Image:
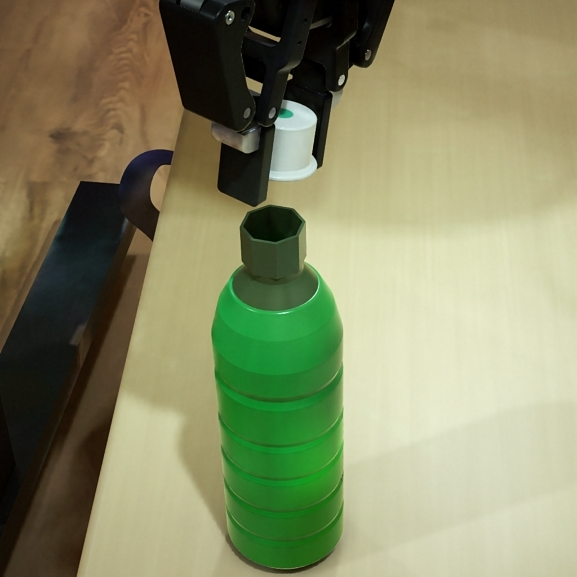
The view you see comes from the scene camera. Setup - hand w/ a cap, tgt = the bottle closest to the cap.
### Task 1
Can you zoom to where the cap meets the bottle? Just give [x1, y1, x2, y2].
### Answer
[180, 80, 370, 270]
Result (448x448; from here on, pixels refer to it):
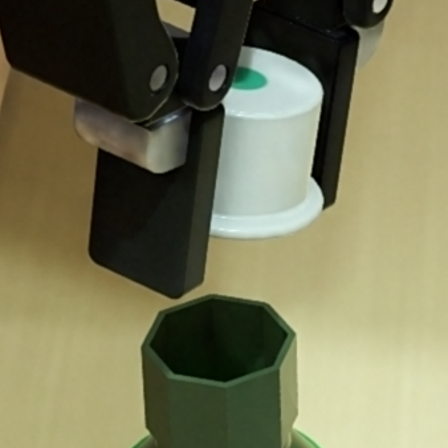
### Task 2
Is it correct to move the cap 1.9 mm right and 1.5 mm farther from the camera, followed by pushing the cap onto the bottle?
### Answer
No. That move goes the wrong way. Swing the cap's tail end 9 deg left and 8 deg closer to the camera, pivoting on its lower end. Shift the cap 1.9 mm left and 1.5 mm farther from the camera. Then push it straight on.
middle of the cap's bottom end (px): (223, 195)
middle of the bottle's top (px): (218, 339)
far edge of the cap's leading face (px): (219, 151)
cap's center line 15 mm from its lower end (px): (233, 120)
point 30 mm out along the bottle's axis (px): (213, 208)
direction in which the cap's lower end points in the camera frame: [-0.13, 0.85, 0.51]
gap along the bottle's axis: 33.8 mm
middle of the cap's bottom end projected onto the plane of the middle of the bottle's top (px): (228, 344)
